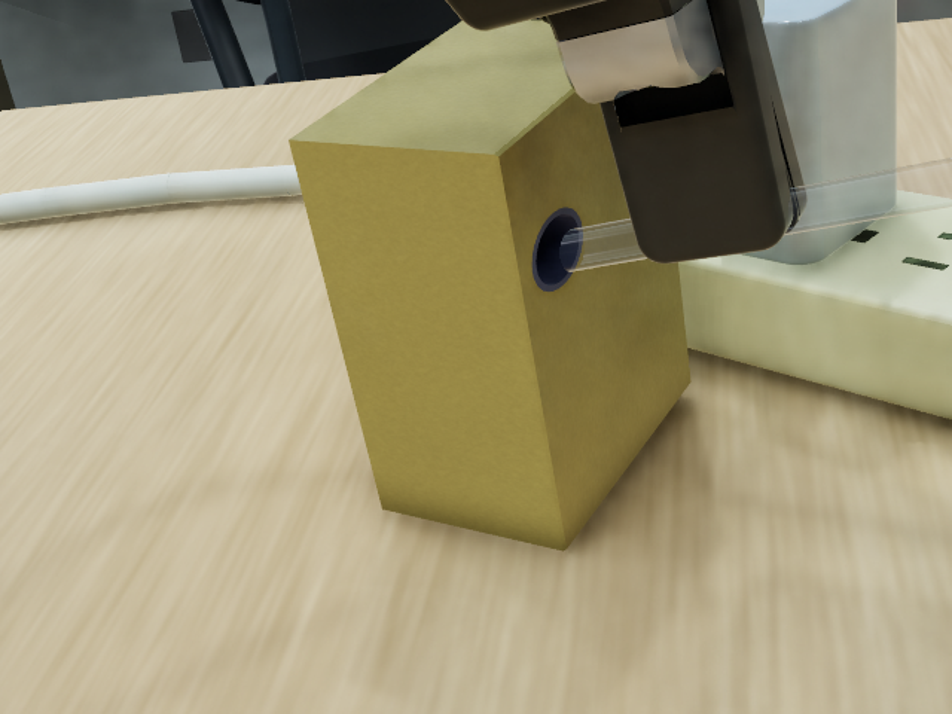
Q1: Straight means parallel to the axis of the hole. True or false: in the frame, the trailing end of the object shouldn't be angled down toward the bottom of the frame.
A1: False

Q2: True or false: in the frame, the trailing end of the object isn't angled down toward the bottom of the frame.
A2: True

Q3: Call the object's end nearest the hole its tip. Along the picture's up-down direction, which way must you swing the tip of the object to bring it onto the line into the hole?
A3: Upward
